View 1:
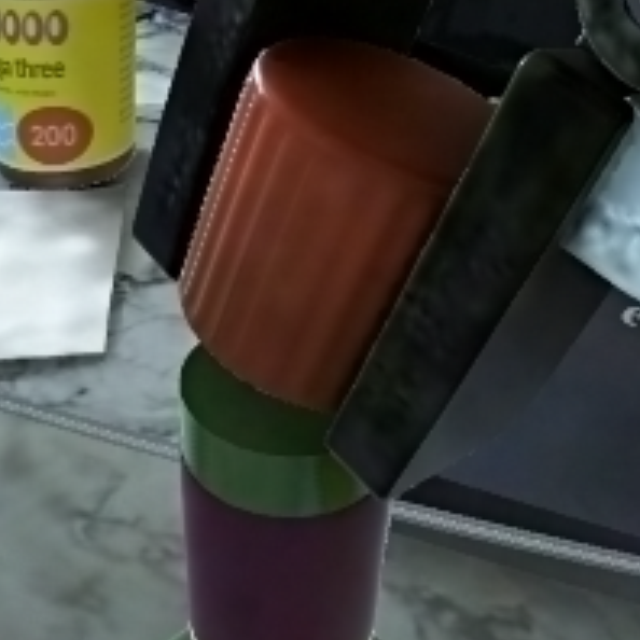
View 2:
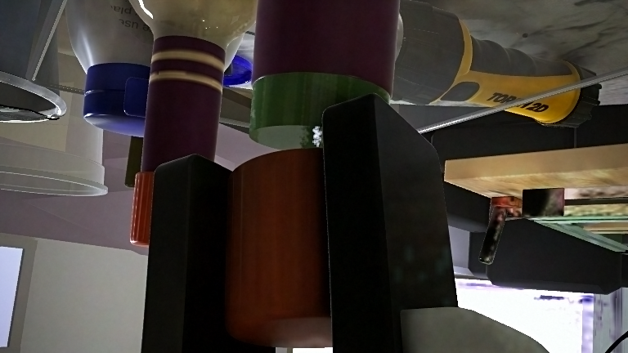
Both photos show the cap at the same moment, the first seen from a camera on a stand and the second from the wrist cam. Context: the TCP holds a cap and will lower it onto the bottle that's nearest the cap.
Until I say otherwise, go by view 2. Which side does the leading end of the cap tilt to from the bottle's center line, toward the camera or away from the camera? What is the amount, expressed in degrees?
15 degrees away

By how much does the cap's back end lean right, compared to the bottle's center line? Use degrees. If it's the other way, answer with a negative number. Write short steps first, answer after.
Leading end at (310, 183)
20 mm back along its center line: (313, 320)
If it were straight, that would be at (298, 323)
The difference has a component of 14.5 px right
At about 7.3 px/mm, that's 14.5 / 7.3 = 2.0 mm
Its back end leans asin(2.0 / 20) = 6° that way, so its leading end points left
Final answer: 6

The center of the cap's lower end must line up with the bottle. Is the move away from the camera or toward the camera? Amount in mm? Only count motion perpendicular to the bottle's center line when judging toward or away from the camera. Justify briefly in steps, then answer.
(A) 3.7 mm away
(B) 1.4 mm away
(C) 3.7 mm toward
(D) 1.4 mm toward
View 2: leading end at (310, 183), bottle at (317, 142)
View 1: leading end at (309, 316), bottle at (291, 378)
Let g be the gap along the axis, d the offset away from view 2's camera, and s the offset to the right in view 2
s ≈ -0.6 mm
In view 2 it looks 6.0 mm out along the axis: 0.98 g + 0.21 d = 6.0
In view 1 it looks 1.3 mm across the axis (right is positive): -0.98 d + 0.19 s = 1.3
Solving: g = 6.4 mm, d = -1.4 mm
Final answer: B
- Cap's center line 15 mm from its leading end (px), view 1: (373, 176)
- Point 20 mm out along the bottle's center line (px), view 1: (303, 182)
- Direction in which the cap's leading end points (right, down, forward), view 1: [-0.38, 0.71, 0.59]
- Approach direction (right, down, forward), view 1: [-0.11, 0.78, 0.61]
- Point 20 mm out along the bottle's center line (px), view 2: (306, 277)
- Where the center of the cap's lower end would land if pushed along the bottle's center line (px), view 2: (313, 140)
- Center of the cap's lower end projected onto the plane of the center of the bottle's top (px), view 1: (306, 373)
